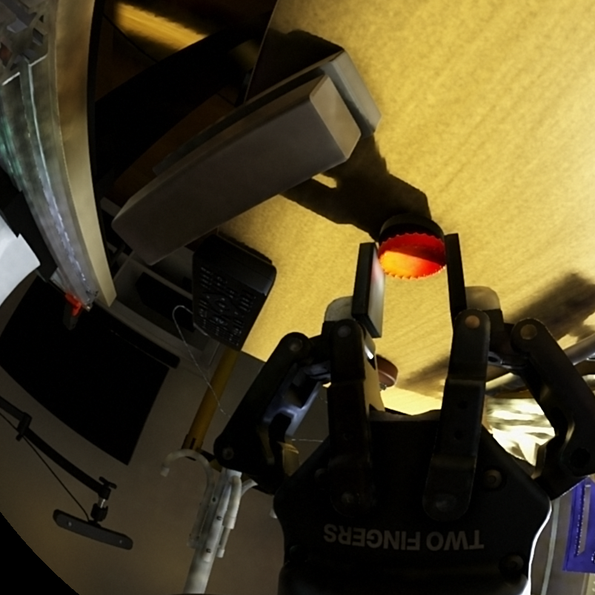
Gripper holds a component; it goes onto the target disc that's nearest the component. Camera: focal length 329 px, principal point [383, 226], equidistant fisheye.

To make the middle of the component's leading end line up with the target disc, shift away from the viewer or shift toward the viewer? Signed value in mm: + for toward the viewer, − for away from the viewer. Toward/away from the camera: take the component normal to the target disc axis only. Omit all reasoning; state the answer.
-4.3
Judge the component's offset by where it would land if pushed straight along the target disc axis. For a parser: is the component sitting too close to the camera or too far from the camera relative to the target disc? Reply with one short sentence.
It is too close to the camera.
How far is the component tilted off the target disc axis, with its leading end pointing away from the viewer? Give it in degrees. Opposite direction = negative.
-8.3
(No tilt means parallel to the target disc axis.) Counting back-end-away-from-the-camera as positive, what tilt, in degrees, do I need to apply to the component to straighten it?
-8.3 degrees
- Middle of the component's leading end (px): [412, 251]
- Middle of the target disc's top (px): [410, 247]
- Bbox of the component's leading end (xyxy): [377, 231, 446, 268]
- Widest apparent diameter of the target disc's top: 66 px
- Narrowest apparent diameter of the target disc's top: 44 px
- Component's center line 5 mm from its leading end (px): [412, 261]
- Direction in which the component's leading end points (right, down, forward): [0.01, -0.81, 0.58]
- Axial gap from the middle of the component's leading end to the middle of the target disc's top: 6.2 mm
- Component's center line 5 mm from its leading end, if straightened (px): [410, 260]
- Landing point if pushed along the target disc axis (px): [414, 241]
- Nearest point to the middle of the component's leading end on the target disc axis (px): [409, 257]
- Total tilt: 14.0 deg
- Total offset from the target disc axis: 4.4 mm
